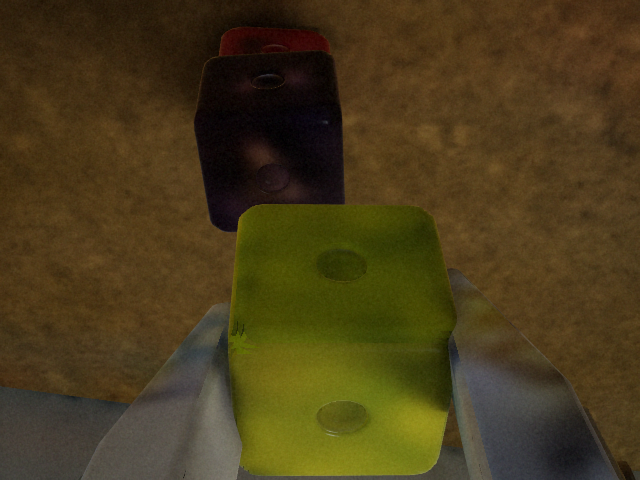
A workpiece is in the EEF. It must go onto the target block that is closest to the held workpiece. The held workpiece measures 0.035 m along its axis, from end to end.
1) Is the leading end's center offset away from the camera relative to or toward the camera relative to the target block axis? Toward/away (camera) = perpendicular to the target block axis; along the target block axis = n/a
Toward

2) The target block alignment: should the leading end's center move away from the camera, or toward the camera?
Away

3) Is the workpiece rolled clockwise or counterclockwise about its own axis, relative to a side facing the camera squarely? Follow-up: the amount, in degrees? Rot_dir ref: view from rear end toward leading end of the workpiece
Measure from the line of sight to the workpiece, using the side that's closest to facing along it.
5 deg clockwise

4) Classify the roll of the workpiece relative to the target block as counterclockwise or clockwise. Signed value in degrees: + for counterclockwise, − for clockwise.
-4
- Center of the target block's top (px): (273, 178)
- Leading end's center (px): (333, 270)
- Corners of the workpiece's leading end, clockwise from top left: (241, 198), (432, 200), (412, 332), (247, 332)
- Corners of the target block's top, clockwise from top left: (193, 123), (339, 114), (343, 228), (213, 236)
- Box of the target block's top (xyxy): [193, 114, 343, 236]
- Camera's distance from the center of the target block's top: 19.2 cm
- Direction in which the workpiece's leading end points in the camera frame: [-0.03, -0.64, 0.77]

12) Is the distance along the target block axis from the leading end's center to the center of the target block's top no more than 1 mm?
No
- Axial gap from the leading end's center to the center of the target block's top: 46 mm
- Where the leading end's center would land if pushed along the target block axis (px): (323, 144)
